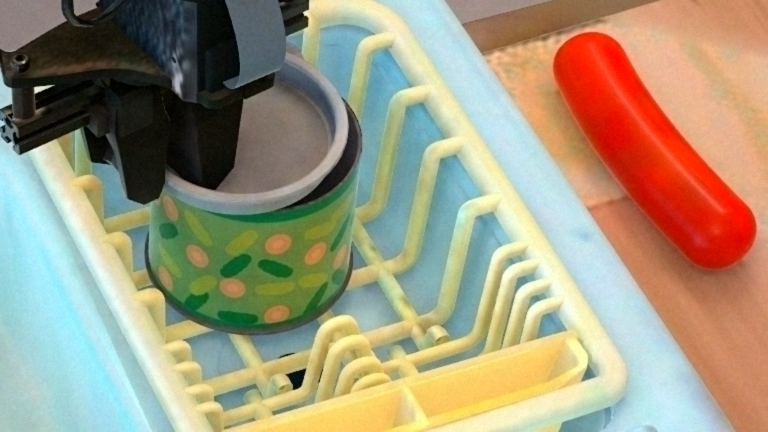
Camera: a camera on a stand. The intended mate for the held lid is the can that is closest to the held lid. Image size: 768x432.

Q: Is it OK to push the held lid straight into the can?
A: Not yet. Shift the held lid 6 mm to the right and 8 mm further from the camera. Then slide it straight in.
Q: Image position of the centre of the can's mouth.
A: (258, 136)
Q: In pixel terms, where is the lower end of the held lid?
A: (236, 142)
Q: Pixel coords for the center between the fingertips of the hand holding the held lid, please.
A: (160, 176)
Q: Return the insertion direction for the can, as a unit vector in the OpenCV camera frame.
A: [-0.09, 0.68, 0.73]
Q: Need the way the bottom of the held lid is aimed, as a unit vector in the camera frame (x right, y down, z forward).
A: [-0.09, 0.66, 0.74]
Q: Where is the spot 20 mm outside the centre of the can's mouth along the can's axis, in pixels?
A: (261, 90)
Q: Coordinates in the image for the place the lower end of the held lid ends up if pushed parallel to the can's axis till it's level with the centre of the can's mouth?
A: (236, 154)
